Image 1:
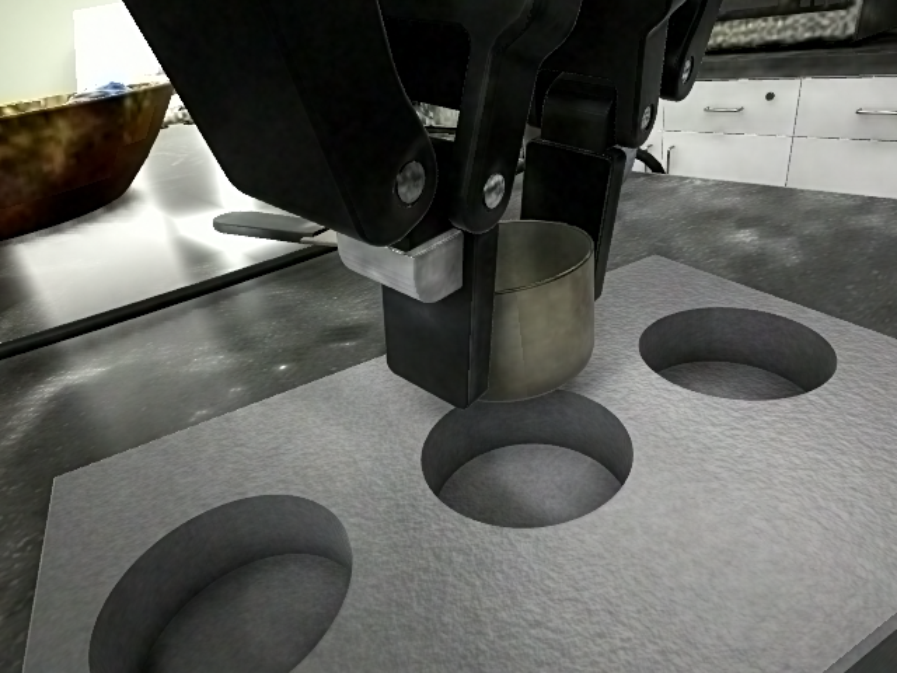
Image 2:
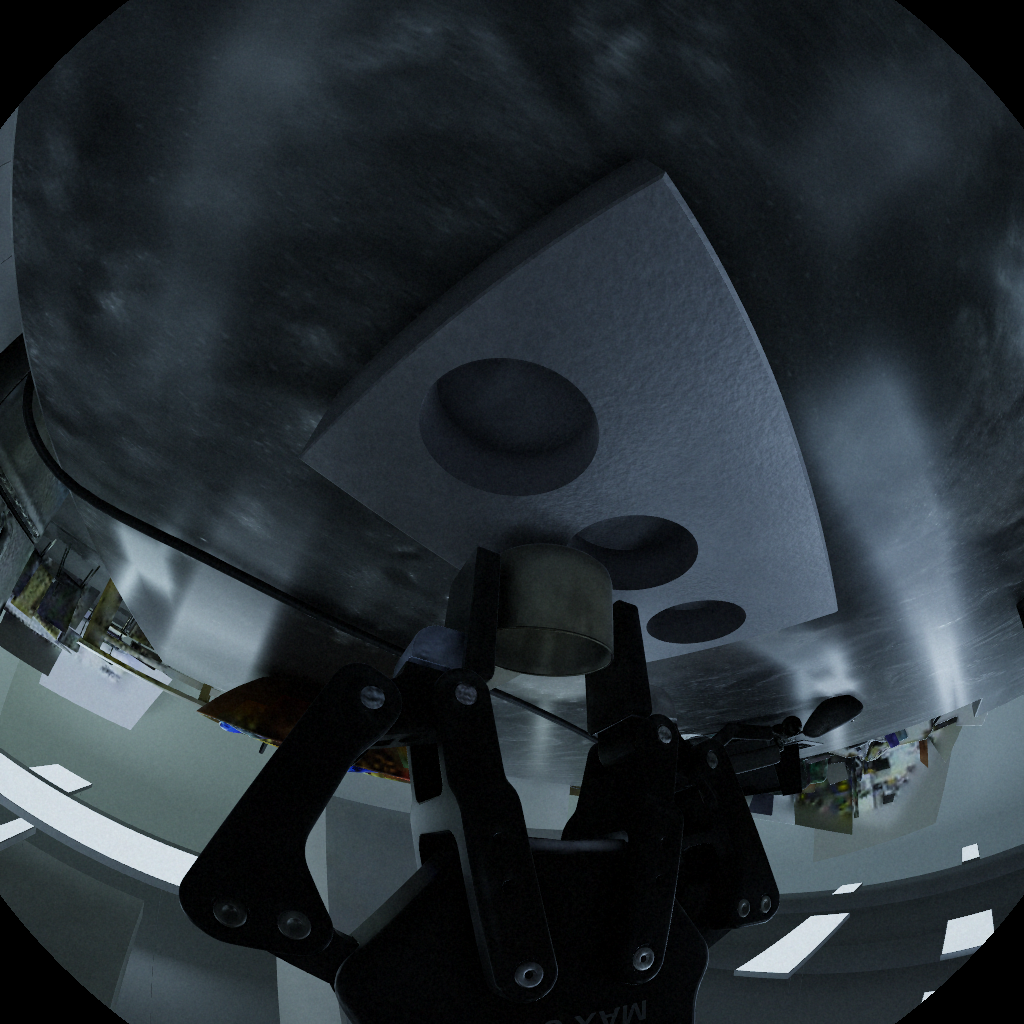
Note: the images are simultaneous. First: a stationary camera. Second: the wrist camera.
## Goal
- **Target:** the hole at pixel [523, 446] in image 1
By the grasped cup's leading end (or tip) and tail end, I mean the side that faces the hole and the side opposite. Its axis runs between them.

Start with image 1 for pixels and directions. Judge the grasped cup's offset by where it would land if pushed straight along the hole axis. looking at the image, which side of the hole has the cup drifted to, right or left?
left

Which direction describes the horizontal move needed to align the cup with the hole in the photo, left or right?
Right

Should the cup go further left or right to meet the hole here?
right

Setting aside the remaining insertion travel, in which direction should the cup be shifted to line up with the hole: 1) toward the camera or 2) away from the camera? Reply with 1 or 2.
1

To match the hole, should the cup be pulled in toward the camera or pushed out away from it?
Pulled in
